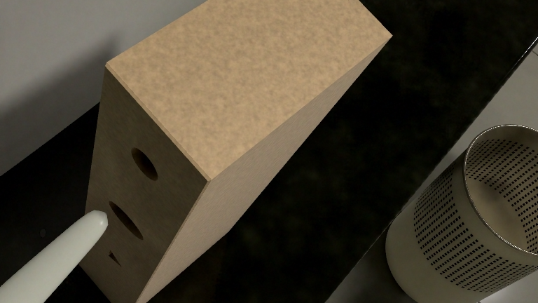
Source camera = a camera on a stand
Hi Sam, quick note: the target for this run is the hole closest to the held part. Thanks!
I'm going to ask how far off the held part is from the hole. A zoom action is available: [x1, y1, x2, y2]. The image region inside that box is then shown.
[0, 83, 220, 303]
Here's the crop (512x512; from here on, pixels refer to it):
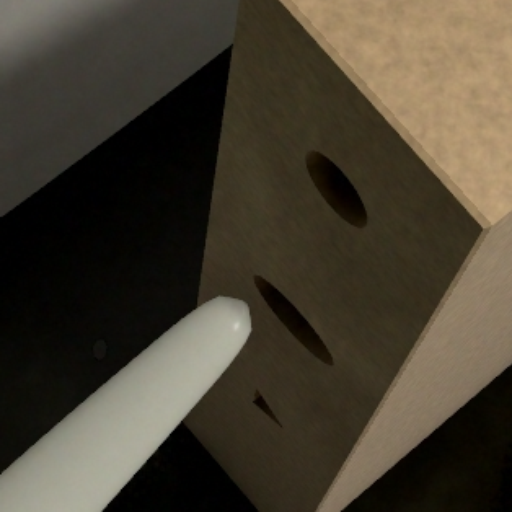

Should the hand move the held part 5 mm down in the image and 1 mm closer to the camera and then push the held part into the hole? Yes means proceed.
No. Swing the held part's rear end 7° up in the image and 27° closer to the camera, pivoting on its leading end. Then make that move, and guide it straight in.
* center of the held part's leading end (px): [245, 303]
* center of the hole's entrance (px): [293, 320]
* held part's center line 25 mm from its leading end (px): [89, 456]
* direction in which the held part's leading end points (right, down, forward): [0.71, -0.70, 0.01]
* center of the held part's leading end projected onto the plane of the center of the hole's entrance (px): [264, 288]
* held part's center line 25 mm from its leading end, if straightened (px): [57, 443]
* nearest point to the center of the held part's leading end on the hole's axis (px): [273, 335]
